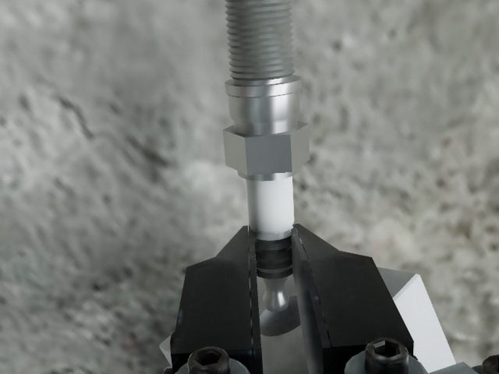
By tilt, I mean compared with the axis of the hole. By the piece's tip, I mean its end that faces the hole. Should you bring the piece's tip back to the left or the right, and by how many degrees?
The right, 21°
